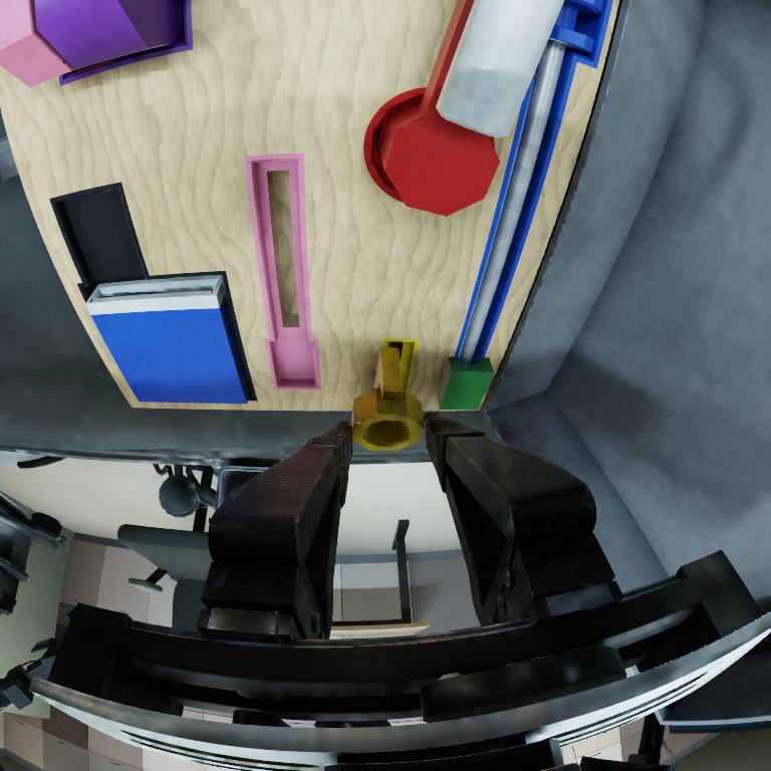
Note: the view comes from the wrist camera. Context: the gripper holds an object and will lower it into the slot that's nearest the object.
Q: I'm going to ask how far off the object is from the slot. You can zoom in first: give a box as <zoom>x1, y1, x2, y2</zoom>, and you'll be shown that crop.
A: <zoom>310, 310, 460, 460</zoom>
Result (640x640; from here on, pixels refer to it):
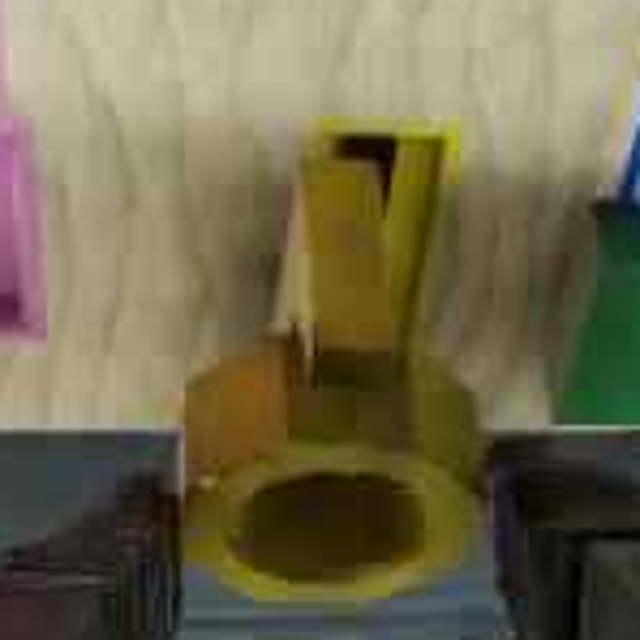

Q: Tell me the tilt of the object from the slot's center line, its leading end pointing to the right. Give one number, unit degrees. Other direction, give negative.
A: 0

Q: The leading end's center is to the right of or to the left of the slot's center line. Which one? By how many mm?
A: 5 mm left

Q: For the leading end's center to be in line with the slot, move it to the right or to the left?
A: right

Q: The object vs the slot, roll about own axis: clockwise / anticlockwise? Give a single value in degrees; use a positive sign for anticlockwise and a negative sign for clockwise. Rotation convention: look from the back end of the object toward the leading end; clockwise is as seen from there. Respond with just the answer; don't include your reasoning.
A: -3

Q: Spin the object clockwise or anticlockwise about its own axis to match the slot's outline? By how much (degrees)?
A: 3° anticlockwise

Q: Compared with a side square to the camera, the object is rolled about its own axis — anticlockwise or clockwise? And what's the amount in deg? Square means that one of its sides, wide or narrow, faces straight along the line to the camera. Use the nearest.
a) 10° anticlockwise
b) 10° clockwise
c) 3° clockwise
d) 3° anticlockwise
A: b

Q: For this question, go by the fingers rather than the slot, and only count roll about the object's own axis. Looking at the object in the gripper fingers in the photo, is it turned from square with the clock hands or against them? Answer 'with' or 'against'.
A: with

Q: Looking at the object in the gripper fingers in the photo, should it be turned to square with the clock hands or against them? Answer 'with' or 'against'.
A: against

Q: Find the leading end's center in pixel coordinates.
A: [314, 286]

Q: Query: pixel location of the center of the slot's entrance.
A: [368, 279]

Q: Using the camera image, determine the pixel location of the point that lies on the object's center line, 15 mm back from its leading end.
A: [322, 410]

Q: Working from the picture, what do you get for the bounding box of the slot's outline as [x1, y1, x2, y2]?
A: [304, 137, 443, 396]

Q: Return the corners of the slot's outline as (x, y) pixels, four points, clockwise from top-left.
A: [337, 137], [443, 139], [393, 396], [304, 396]

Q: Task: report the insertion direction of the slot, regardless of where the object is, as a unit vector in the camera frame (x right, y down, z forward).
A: [-0.06, -0.78, 0.63]

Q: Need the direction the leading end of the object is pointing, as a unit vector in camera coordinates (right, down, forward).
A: [-0.05, -0.78, 0.63]

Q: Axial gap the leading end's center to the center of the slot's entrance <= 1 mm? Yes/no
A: yes

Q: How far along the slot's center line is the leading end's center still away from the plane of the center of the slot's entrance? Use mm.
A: 1 mm

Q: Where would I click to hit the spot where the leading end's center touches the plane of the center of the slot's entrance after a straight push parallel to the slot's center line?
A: [314, 280]

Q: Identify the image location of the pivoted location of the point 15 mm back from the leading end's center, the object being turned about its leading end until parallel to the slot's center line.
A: [323, 410]
